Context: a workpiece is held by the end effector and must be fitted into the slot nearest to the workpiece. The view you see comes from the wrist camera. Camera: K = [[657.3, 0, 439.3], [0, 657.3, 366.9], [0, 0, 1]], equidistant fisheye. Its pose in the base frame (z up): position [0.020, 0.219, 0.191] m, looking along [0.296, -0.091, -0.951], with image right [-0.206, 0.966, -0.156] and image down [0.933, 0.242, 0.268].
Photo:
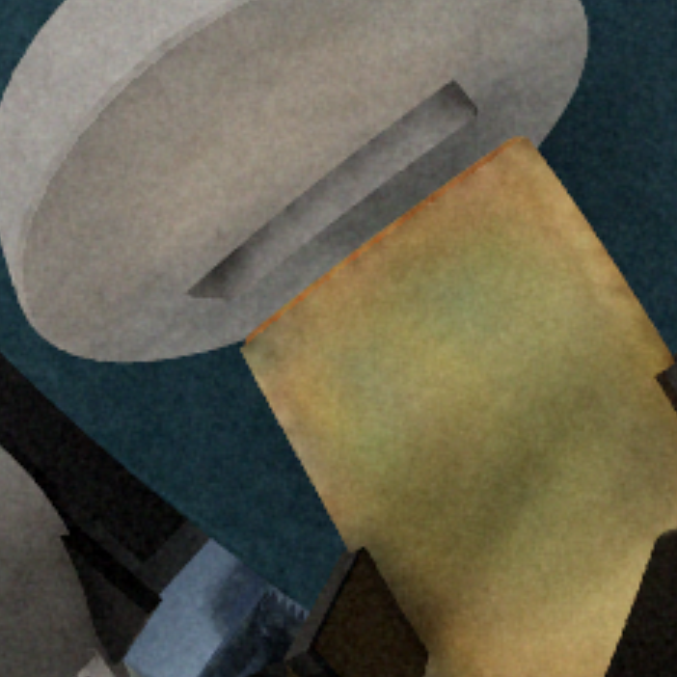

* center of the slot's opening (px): (327, 201)
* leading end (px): (382, 240)
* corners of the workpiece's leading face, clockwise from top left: (237, 334), (516, 126), (530, 150), (277, 334)
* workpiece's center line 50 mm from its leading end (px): (521, 467)
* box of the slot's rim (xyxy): [182, 78, 481, 300]
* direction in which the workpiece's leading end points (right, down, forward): [-0.52, -0.85, 0.12]
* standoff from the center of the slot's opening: 13 mm
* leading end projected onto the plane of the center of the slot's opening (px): (350, 187)
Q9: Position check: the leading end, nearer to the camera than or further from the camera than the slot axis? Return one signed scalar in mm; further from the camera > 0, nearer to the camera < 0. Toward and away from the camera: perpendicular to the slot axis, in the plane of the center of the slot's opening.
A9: 0
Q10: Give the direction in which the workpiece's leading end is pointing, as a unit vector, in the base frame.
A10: [-0.65, -0.71, -0.26]
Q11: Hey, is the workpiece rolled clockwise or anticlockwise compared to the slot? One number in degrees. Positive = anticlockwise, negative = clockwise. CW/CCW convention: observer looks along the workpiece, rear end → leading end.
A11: -1
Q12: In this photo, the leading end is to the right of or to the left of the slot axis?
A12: right
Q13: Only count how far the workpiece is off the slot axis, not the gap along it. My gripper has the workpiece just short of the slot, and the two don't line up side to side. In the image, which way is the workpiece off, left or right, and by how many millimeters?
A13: Right, 5 mm
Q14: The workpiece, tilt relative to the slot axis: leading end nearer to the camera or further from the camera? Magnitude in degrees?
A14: nearer, 1°
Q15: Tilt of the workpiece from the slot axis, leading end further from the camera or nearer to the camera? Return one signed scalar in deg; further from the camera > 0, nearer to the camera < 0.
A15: -1
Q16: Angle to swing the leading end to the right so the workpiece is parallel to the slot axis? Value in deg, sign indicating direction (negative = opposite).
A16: 1
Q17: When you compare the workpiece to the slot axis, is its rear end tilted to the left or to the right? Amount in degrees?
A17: right, 1°
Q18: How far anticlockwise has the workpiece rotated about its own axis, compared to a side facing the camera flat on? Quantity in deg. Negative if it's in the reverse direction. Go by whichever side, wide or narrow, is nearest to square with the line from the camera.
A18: 14
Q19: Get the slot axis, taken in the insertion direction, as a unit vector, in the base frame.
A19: [-0.65, -0.70, -0.28]
